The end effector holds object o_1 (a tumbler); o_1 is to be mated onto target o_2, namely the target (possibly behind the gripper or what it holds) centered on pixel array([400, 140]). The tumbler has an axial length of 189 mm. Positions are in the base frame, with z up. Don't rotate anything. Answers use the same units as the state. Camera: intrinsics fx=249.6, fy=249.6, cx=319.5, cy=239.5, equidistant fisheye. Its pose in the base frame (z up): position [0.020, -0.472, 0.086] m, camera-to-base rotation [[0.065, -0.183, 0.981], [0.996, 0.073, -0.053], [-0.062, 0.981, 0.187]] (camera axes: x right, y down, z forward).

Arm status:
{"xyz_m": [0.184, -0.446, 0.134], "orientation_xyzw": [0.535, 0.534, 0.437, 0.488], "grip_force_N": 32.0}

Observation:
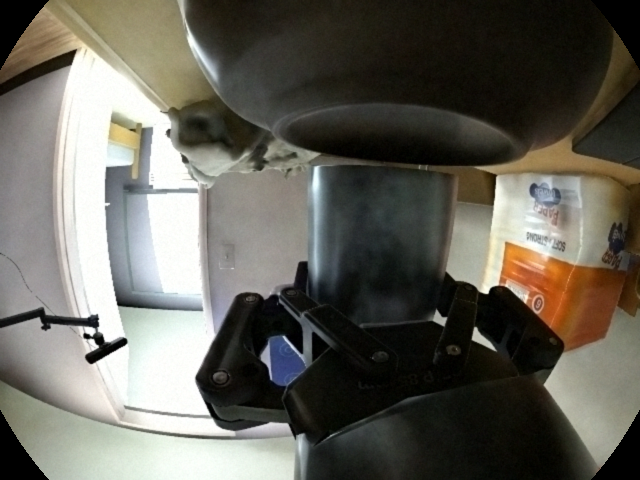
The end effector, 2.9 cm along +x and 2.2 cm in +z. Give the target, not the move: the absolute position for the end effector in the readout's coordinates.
[0.213, -0.446, 0.156]
